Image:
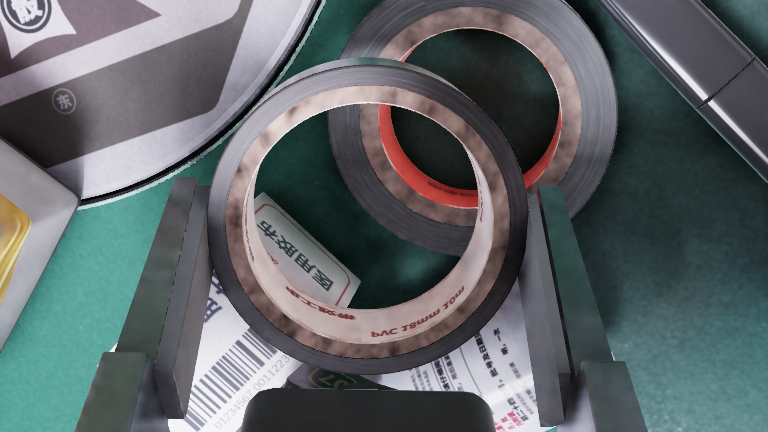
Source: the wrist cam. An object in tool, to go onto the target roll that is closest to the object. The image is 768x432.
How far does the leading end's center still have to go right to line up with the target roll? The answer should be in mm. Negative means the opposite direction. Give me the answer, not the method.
19.0
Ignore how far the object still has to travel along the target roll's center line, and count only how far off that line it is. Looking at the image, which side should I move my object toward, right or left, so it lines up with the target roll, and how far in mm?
Right, 19.0 mm
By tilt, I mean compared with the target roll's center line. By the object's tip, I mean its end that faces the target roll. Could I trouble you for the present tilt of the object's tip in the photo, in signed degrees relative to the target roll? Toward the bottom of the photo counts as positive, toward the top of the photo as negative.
+2°
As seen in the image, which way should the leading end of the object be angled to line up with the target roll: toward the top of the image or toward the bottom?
top
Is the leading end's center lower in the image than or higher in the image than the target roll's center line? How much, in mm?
lower, 14.4 mm
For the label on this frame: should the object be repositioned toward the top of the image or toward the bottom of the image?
Top
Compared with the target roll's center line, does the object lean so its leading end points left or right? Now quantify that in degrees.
left, 12°
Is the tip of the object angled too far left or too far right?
Too far left
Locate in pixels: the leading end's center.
(366, 204)
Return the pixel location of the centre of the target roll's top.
(468, 121)
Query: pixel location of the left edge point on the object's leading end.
(220, 204)
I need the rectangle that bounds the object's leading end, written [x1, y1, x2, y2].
[221, 57, 510, 338]
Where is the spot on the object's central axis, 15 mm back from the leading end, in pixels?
(368, 223)
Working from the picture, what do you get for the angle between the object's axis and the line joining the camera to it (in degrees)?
14°
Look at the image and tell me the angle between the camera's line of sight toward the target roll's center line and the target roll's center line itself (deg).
11°
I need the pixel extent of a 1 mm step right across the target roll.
4.6
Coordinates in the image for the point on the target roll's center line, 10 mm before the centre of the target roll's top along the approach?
(464, 130)
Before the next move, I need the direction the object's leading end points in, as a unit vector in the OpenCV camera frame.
[-0.04, -0.26, 0.97]
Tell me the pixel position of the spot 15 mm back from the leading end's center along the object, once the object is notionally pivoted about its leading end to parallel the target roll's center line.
(351, 225)
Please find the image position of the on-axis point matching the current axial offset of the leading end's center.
(461, 138)
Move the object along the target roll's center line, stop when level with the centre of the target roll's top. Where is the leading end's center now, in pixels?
(382, 181)
